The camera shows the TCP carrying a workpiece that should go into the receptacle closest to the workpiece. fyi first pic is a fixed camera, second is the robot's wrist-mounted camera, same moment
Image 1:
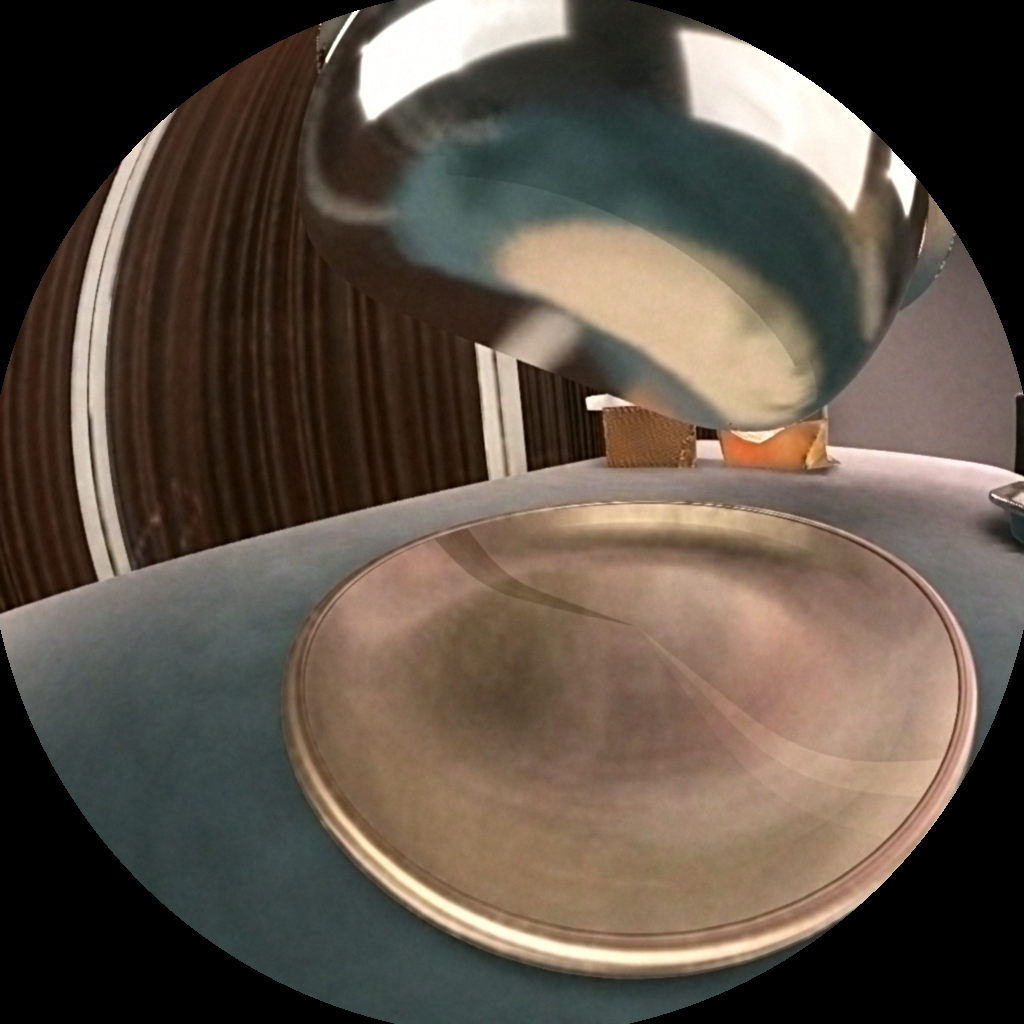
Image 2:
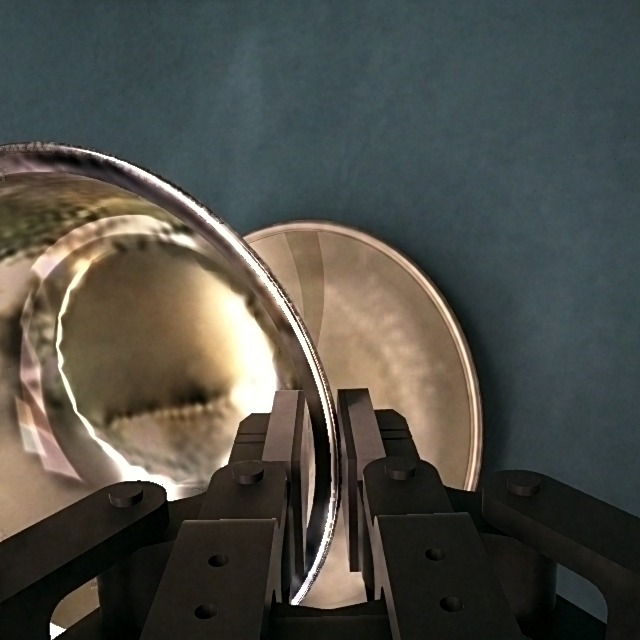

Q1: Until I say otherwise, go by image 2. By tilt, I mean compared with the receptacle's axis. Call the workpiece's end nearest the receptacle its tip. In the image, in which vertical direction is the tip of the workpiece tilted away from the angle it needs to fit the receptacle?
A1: Up
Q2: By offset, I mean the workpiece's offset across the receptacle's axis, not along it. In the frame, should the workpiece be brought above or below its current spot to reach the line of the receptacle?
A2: Below
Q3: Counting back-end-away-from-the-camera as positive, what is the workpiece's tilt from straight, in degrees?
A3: -14 degrees
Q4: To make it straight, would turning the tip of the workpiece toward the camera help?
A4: Yes
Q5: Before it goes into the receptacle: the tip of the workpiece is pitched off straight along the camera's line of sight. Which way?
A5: Away from the lens
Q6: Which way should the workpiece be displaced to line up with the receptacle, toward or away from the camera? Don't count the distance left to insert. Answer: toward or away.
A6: toward
